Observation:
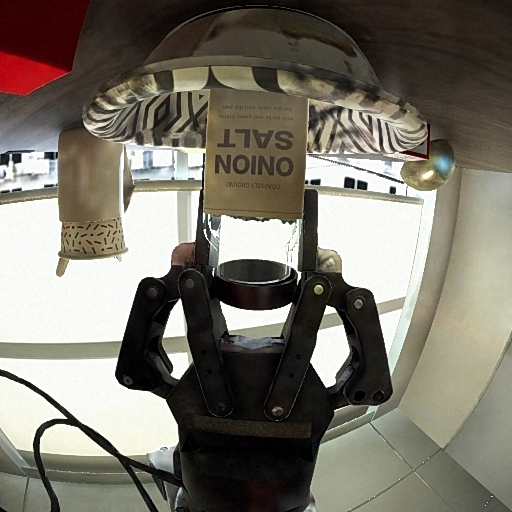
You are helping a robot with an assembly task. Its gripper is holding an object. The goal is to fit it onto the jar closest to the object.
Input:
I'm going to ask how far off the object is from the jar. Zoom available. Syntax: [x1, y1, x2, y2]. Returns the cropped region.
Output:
[180, 200, 330, 350]
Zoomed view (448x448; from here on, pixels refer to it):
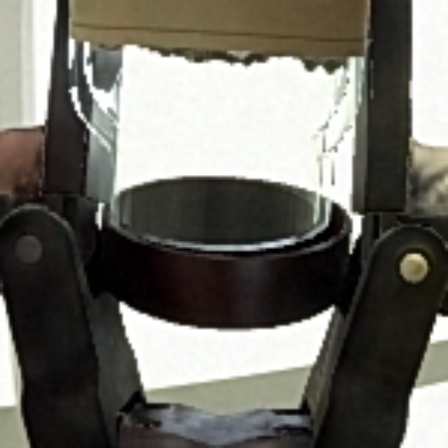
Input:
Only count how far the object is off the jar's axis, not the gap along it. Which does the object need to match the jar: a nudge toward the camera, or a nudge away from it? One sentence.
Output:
It needs a nudge toward the camera.
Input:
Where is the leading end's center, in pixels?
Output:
[227, 211]
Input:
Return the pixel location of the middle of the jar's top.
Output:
[215, 207]
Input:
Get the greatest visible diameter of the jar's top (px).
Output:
230 px
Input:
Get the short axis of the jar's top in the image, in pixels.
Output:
74 px
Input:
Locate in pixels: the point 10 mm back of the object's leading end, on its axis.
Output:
[224, 263]
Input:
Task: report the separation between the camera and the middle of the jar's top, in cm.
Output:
13.3 cm
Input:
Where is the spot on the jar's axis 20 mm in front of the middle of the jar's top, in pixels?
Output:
[209, 314]
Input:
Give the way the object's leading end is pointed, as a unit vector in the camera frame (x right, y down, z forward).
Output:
[0.05, -0.96, -0.27]
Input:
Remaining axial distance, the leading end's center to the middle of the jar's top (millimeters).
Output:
2 mm
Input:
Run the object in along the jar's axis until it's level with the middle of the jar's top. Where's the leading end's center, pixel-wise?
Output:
[228, 198]
